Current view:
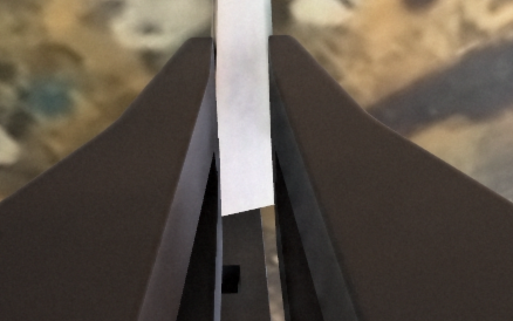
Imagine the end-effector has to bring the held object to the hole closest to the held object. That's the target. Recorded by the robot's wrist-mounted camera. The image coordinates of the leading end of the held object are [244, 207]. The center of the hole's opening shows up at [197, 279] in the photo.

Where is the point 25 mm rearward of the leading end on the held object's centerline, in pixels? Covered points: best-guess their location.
[241, 29]
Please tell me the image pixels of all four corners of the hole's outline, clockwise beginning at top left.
[153, 265], [239, 265], [241, 293], [153, 294]
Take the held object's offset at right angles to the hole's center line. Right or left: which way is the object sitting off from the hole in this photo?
right
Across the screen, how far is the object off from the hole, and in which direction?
5.8 mm to the right
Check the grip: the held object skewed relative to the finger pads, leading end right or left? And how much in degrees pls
Left, 1 degree
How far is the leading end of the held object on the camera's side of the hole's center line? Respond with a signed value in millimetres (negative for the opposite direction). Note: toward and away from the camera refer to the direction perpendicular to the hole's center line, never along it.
0.3
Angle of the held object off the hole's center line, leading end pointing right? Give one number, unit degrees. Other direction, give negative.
5
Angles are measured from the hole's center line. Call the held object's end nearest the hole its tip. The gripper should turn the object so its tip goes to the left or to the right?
So the tip goes to the left.
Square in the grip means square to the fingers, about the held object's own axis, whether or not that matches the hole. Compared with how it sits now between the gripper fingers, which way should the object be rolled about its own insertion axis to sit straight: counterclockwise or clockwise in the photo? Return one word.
clockwise
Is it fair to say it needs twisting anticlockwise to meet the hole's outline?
No
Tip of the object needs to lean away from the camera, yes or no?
Yes
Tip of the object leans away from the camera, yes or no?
No
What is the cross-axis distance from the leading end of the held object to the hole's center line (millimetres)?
5.8 mm
